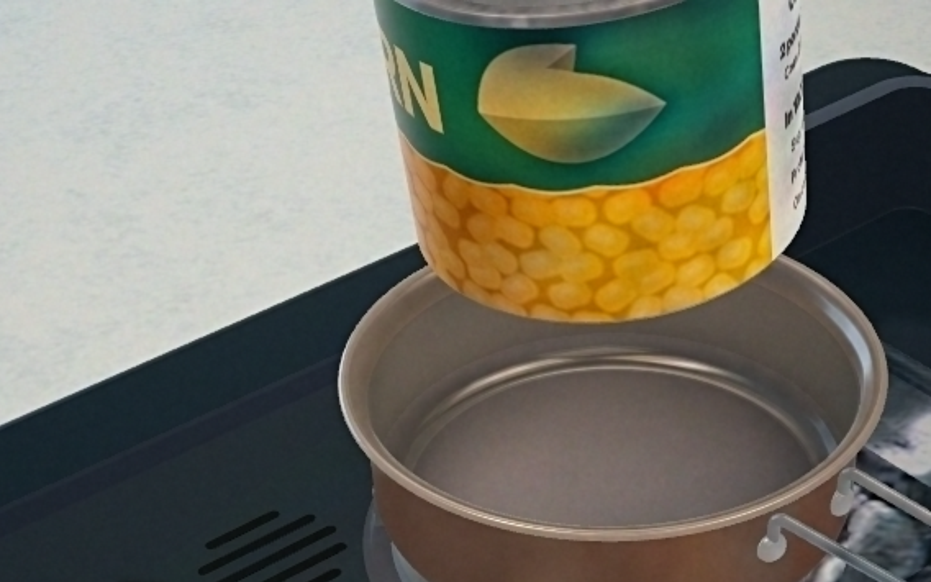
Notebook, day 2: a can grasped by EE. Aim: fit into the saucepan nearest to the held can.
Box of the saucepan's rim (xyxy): [359, 229, 869, 523]
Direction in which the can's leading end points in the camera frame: [0.15, 0.79, 0.59]
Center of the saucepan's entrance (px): (610, 361)
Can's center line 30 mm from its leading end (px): (591, 53)
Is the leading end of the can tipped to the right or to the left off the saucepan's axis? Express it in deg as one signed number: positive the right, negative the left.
4
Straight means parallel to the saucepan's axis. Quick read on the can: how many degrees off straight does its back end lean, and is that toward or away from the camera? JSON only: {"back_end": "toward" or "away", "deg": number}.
{"back_end": "toward", "deg": 3}
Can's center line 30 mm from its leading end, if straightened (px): (605, 48)
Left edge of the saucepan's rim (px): (358, 366)
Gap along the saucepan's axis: 32 mm
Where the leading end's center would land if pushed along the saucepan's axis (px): (612, 361)
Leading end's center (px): (609, 208)
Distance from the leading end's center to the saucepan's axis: 0 mm
